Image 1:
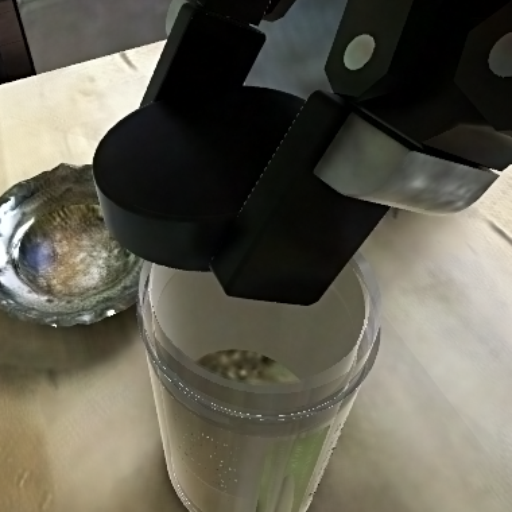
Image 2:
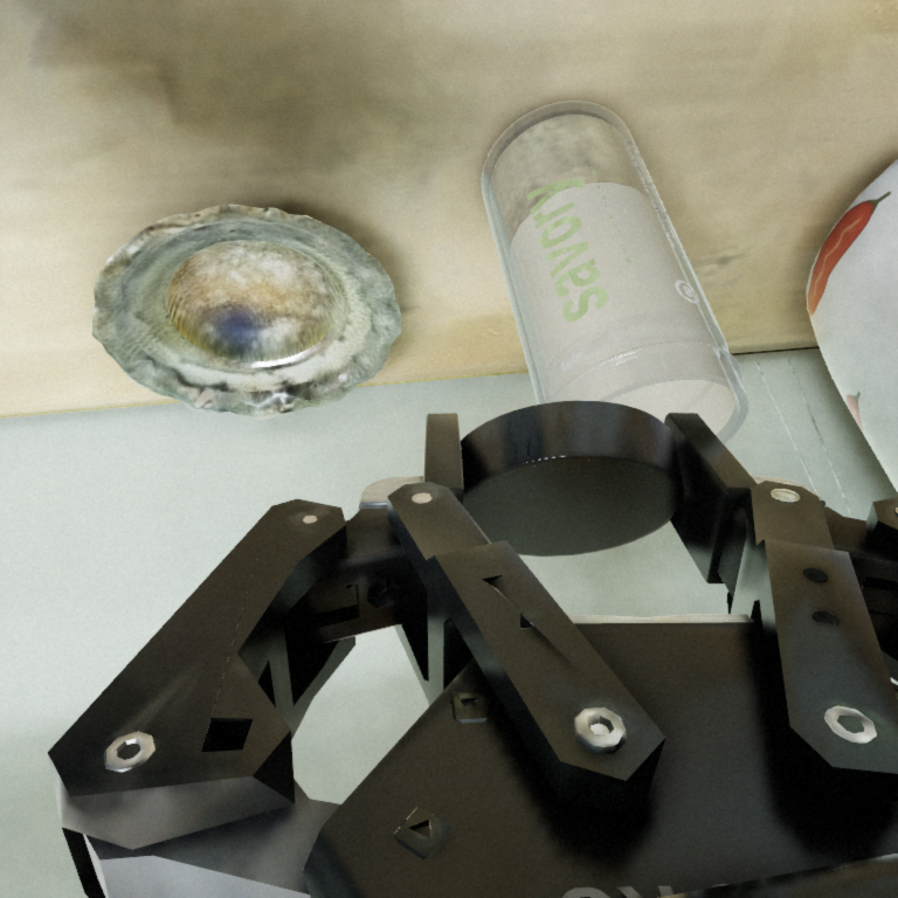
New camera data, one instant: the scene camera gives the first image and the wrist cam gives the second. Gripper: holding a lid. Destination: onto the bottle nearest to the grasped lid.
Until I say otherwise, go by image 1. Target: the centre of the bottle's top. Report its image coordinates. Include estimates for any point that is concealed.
(252, 283)
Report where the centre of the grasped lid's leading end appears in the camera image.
(212, 189)
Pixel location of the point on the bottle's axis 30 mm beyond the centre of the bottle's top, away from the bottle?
(262, 173)
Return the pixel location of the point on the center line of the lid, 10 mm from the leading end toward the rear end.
(208, 152)
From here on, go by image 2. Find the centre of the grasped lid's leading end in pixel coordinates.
(560, 462)
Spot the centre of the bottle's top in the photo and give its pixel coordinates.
(650, 435)
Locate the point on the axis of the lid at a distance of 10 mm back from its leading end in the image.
(565, 502)
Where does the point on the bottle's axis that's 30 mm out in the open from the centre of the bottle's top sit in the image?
(691, 551)
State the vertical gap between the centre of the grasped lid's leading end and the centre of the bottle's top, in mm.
5
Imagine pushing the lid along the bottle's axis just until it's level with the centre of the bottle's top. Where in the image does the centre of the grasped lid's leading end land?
(555, 443)
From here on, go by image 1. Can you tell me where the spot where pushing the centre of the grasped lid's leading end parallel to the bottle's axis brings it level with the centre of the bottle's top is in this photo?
(212, 205)
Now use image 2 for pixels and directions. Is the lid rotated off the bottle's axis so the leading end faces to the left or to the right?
Right
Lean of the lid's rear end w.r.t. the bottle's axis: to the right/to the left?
Left
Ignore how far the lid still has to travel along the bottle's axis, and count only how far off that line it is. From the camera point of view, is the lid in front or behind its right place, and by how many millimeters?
In front, 9 mm
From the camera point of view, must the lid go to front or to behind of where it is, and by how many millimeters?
To behind, 9 mm
